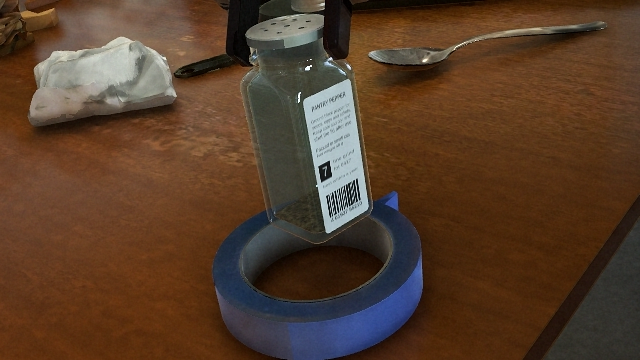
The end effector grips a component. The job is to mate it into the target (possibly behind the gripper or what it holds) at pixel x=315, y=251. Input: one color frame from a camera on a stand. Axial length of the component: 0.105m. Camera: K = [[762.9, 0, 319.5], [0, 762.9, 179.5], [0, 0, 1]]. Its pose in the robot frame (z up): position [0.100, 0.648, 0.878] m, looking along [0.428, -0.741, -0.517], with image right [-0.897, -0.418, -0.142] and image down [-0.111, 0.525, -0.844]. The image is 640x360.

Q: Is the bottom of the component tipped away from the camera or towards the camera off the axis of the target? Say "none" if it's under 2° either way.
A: towards

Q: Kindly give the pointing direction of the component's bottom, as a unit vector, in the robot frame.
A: [-0.05, 0.07, -1.00]

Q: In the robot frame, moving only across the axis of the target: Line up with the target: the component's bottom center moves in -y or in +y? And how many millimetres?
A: +y, 17.3 mm

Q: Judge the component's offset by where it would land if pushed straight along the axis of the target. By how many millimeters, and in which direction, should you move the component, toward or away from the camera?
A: 16.5 mm toward the camera

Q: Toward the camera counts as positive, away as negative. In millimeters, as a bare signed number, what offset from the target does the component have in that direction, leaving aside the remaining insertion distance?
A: -16.5

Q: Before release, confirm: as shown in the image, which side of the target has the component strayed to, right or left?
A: Right

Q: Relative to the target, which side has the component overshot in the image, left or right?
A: Right

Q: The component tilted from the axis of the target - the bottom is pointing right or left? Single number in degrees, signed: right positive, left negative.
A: 0

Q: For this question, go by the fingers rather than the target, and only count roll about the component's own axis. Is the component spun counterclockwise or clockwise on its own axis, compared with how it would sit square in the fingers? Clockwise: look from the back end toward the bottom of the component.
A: clockwise

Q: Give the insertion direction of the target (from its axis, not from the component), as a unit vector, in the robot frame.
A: [0.00, 0.00, -1.00]
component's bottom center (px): (321, 218)
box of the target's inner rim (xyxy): [241, 209, 389, 300]
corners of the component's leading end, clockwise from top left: (267, 224), (323, 192), (376, 212), (318, 247)
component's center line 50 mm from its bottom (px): (305, 131)
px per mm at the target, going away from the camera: 1.2
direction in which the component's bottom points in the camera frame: [0.16, 0.88, 0.44]
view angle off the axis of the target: 54°
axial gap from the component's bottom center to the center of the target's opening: 8.4 mm
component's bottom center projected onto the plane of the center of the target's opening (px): (323, 231)
